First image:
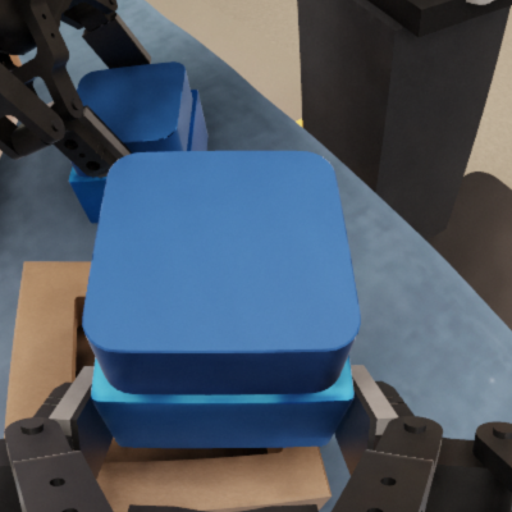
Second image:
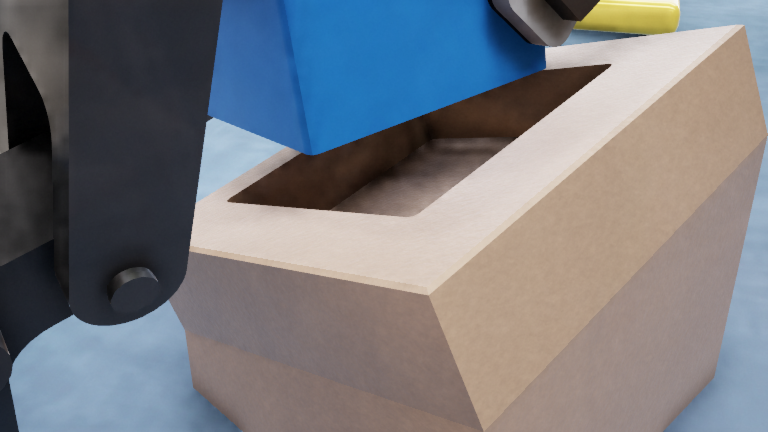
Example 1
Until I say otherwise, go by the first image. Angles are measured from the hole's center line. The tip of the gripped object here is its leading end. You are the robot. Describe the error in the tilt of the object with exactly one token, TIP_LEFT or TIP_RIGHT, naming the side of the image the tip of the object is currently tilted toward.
TIP_RIGHT
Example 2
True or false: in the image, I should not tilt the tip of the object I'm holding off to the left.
False
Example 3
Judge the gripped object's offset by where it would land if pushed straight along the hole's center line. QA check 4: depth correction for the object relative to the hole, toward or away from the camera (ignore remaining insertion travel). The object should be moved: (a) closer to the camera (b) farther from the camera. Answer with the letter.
a
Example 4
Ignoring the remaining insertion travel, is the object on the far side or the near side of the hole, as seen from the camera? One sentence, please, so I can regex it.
It is on the far side.
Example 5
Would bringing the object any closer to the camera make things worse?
No
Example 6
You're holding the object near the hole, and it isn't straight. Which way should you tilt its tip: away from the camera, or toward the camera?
toward
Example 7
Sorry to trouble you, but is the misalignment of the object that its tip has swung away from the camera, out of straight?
Yes
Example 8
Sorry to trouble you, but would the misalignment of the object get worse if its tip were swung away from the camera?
Yes
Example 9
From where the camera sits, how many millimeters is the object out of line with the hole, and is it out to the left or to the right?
15.8 mm, to the right
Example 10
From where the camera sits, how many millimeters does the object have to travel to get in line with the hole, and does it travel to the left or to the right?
15.8 mm, to the left
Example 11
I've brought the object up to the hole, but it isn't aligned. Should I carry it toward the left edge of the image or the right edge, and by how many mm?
The left edge, 15.8 mm
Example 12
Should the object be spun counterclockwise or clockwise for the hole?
Counterclockwise
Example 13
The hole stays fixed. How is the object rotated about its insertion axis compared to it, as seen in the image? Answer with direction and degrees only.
clockwise 8 degrees
